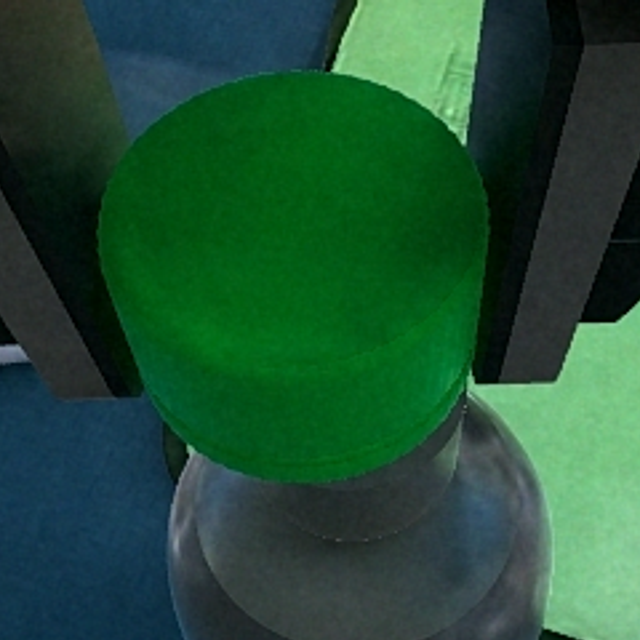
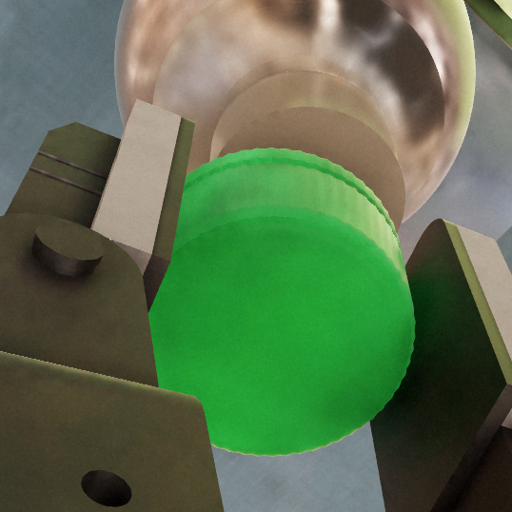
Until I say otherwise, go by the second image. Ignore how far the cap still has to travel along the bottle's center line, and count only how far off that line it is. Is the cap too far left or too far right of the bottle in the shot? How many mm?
Left, 4.7 mm
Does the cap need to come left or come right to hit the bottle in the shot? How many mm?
Right, 4.7 mm
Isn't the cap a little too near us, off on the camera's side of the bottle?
No
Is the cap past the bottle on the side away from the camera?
Yes
